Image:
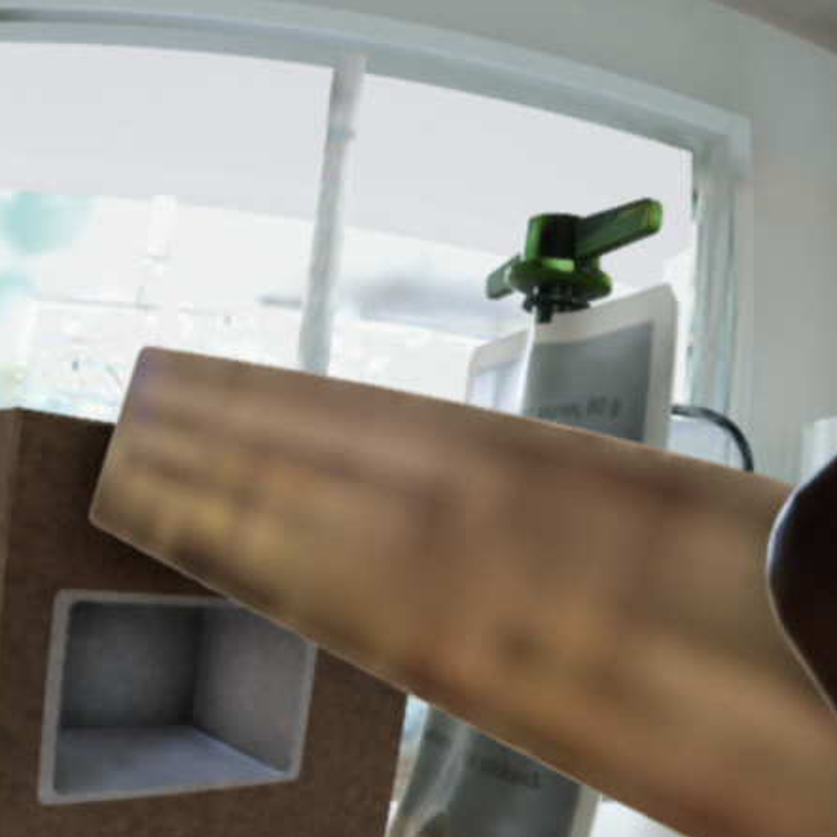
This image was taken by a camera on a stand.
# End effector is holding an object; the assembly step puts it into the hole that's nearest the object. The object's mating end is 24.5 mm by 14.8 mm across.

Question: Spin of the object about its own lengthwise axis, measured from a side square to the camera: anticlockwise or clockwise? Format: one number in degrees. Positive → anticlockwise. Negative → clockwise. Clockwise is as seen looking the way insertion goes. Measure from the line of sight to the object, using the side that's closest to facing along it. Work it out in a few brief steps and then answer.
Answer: Across its leading end, its midline runs from (203,544) to (252,382)
Square to the camera, that would run from (200,543) to (255,384)
So it's rolled about 3° anticlockwise
Answer: 3
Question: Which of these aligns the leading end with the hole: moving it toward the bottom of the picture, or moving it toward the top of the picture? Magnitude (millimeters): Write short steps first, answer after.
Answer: Leading end at (227,463), hole at (191,697)
Gap along the axis ≈ 3.3 mm
Pushed straight in, it lands at (206,463)
Its miss has a component of 232.4 px toward the top of the picture
Scale that way ≈ 11.03 px/mm
Offset = 232.4 / 11.03 = 21.1 mm
Answer: 21.1 mm down
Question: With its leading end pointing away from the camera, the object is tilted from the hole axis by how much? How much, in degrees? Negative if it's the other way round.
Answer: -4
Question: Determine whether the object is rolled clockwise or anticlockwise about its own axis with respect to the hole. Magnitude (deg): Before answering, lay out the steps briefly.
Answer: Across its leading end, its midline runs from (203,544) to (252,382)
Matched to the hole, that would run from (208,545) to (247,381)
So it's rolled about 5° clockwise
Answer: 5 degrees clockwise
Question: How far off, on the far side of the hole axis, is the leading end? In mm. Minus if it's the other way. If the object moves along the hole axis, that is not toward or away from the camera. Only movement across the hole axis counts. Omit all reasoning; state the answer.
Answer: -4.6
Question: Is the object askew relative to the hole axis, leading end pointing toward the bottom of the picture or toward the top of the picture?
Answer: Up
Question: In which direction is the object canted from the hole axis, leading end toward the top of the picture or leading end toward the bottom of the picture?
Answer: Up
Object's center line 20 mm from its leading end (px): (395,522)
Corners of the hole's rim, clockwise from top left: (68,599), (312,610), (290,773), (52,795)
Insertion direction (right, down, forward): [-0.62, -0.13, 0.77]
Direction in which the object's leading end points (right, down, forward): [-0.63, -0.30, 0.72]
